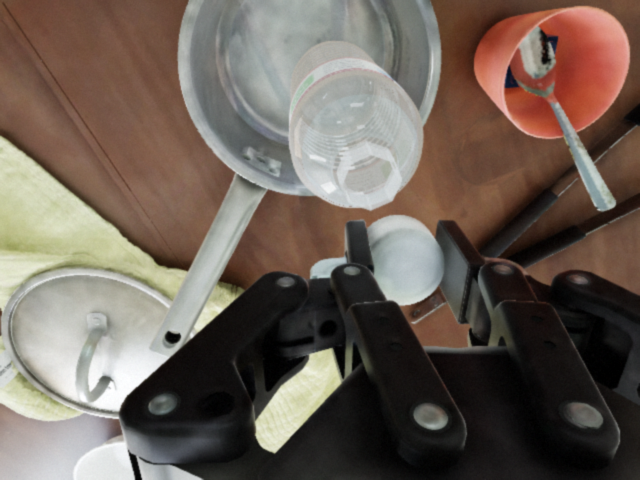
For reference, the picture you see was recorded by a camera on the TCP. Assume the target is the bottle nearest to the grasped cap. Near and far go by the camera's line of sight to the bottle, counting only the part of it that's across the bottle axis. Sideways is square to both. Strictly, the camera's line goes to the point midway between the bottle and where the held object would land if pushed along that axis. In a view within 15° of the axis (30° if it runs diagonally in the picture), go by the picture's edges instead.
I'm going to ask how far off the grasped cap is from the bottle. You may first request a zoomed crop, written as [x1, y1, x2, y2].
[230, 60, 490, 320]
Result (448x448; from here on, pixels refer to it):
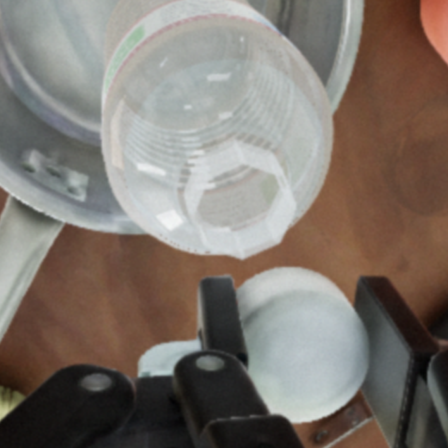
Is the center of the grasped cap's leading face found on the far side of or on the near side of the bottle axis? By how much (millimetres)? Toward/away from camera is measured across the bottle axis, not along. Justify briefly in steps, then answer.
Leading end at (285, 331), bottle at (242, 210)
Gap along the axis ≈ 16.7 mm
Pushed straight on, it lands at (272, 295)
Its miss has a component of 89.8 px to the far side
Scale that way ≈ 3.81 px/mm
Offset = 89.8 / 3.81 = 23.6 mm
Answer: 23.6 mm to the far side
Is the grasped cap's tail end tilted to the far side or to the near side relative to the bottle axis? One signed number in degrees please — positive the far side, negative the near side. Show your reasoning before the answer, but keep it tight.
If it were straight, the grasped cap would be seen about 33° from end-on
It's seen about 23° from end-on
Its tail end leans 33 - 23 = 10° to the near side, so its leading end points to the far side
Answer: -10
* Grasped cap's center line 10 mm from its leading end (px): (293, 348)
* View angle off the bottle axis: 24°
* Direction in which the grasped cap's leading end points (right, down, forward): [-0.01, -0.33, 0.95]
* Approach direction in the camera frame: [-0.05, -0.49, 0.87]
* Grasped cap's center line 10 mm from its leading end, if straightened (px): (294, 355)
